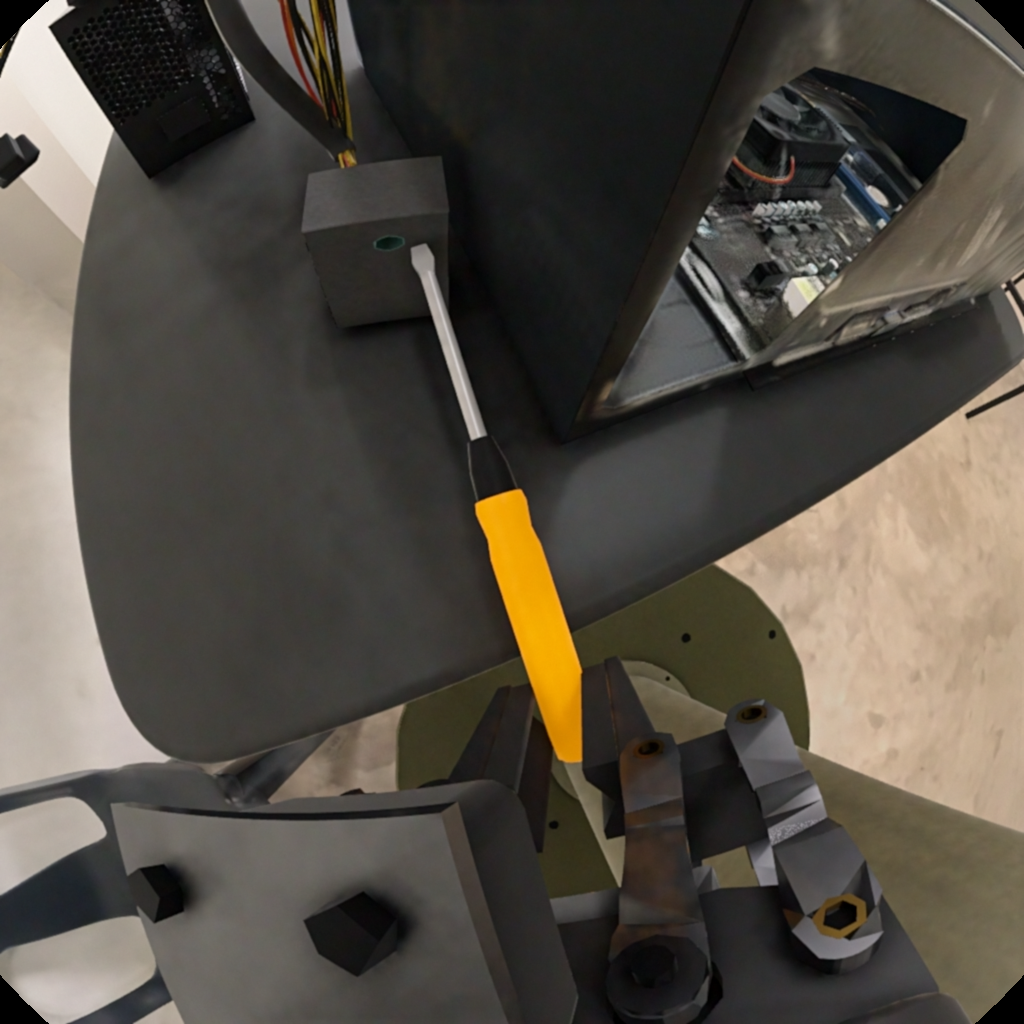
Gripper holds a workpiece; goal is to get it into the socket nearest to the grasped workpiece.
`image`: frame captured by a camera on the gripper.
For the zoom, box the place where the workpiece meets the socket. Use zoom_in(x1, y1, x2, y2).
zoom_in(370, 180, 500, 310)
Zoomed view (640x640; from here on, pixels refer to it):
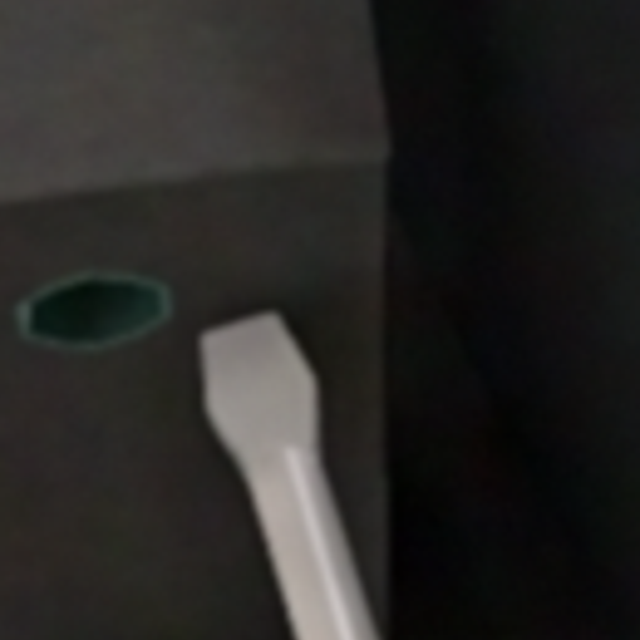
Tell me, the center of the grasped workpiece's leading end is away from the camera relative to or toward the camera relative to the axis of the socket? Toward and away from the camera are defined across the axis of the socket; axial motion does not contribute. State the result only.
away
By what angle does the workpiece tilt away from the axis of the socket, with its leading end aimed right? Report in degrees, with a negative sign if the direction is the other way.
-9.5
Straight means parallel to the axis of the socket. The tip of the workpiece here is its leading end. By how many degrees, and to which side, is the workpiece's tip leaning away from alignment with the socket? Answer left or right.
9.5 degrees, left
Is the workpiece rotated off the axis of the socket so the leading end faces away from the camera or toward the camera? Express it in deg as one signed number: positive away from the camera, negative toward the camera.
-5.8
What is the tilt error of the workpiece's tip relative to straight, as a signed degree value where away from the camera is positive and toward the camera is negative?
-5.8°
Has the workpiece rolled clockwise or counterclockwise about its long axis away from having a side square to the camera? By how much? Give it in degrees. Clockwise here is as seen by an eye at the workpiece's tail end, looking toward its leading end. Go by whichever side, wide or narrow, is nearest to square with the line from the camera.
1.0° clockwise
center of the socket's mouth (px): [93, 311]
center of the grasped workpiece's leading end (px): [239, 326]
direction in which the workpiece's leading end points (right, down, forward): [-0.31, -0.95, 0.04]
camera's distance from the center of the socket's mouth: 17.4 cm
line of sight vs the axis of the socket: 46.0°
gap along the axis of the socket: 2.3 mm
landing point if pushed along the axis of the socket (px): [237, 304]
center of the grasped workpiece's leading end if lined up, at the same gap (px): [94, 334]
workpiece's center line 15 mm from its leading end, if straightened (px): [254, 483]
